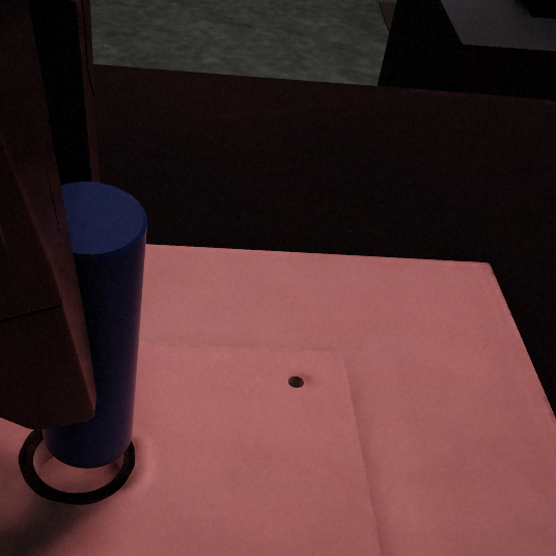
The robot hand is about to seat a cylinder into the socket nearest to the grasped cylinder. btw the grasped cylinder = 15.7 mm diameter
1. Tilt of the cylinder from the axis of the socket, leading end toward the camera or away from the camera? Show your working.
If it were straight, the cylinder would be seen about 41° from end-on
It's seen about 35° from end-on
Its back end leans 41 - 35 = 6° toward the camera, so its leading end points away from the camera
So: Away
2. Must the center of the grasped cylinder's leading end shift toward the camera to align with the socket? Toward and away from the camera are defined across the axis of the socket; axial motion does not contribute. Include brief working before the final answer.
Leading end at (87, 432), socket at (78, 456)
Gap along the axis ≈ 11.2 mm
Pushed straight in, it lands at (89, 471)
Its miss has a component of 15.9 px toward the camera
Scale that way ≈ 4.19 px/mm
Offset = 15.9 / 4.19 = 3.8 mm
So: No
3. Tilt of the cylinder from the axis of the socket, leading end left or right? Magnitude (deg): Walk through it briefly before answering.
Leading end at (87, 432)
30 mm back along its center line: (87, 316)
If it were straight, that would be at (83, 302)
The difference has a component of 3.8 px right
At about 6.67 px/mm, that's 3.8 / 6.67 = 0.6 mm
Its back end leans asin(0.6 / 30) = 1° that way, so its leading end points left
So: Left, 1°
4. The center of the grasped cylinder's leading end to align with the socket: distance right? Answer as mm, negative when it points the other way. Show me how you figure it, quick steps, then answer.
Leading end at (87, 432), socket at (78, 456)
Gap along the axis ≈ 11.2 mm
Pushed straight in, it lands at (89, 471)
Its miss has a component of 10.0 px right
Scale that way ≈ 5.36 px/mm
Offset = 10.0 / 5.36 = 1.9 mm
So: -1.9
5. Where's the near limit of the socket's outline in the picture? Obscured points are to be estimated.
(80, 493)
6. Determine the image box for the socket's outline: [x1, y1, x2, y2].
[33, 422, 123, 493]
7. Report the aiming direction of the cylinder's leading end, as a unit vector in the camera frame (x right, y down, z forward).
[-0.09, 0.66, 0.75]
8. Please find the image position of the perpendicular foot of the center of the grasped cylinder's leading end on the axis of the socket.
(76, 416)
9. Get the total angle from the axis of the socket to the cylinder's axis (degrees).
6°
